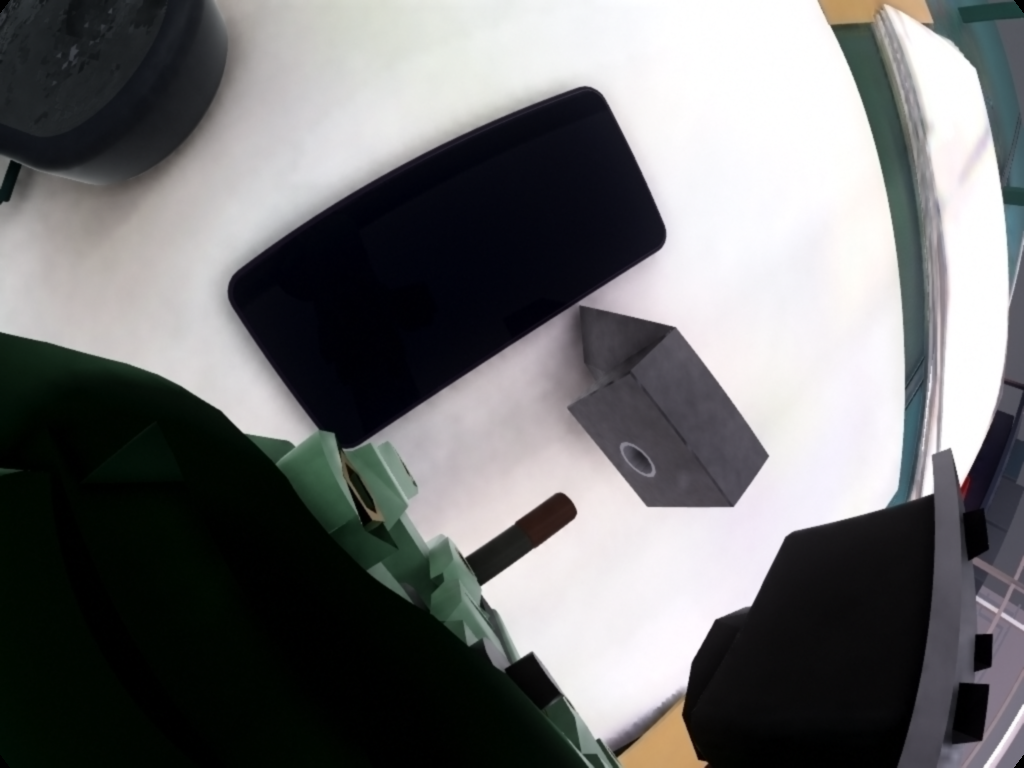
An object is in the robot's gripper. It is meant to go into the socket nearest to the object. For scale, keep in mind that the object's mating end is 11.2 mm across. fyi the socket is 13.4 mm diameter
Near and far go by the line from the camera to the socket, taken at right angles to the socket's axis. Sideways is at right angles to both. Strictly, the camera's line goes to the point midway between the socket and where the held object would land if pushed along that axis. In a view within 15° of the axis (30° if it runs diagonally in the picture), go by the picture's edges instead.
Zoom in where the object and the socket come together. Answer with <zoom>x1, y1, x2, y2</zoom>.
<zoom>460, 380, 680, 600</zoom>
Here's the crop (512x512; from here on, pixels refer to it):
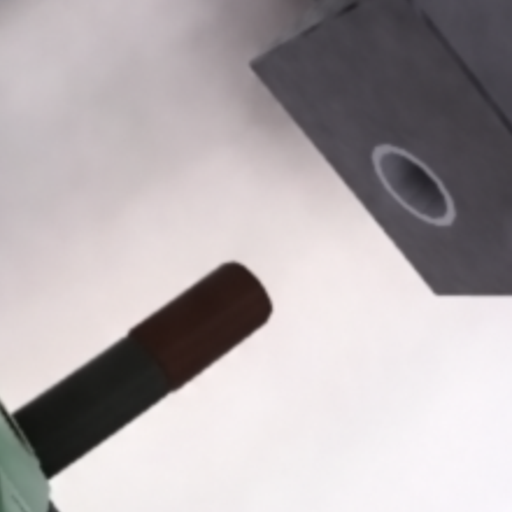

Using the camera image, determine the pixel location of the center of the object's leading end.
(251, 287)

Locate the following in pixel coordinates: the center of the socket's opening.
(413, 185)

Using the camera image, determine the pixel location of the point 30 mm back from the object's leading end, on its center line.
(90, 404)

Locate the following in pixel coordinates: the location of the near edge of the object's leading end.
(262, 277)

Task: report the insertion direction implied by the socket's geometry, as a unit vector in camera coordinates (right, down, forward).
[0.74, -0.59, 0.33]

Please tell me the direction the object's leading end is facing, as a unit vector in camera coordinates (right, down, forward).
[0.79, -0.45, 0.42]

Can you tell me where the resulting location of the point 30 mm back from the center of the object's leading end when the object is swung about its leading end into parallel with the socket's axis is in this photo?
(102, 424)

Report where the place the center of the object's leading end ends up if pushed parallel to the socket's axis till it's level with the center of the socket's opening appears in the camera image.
(370, 171)

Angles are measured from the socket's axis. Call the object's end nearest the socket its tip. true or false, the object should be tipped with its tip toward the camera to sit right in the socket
true

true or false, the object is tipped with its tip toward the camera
false

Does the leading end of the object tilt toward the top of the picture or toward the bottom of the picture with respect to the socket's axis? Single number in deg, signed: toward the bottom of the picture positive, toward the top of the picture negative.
6

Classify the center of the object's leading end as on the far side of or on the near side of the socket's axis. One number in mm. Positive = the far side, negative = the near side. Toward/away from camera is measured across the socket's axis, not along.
7.2

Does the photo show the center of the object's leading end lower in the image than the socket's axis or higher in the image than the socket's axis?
Higher

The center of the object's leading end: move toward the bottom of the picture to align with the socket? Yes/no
Yes

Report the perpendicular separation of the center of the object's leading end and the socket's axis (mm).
9.6 mm
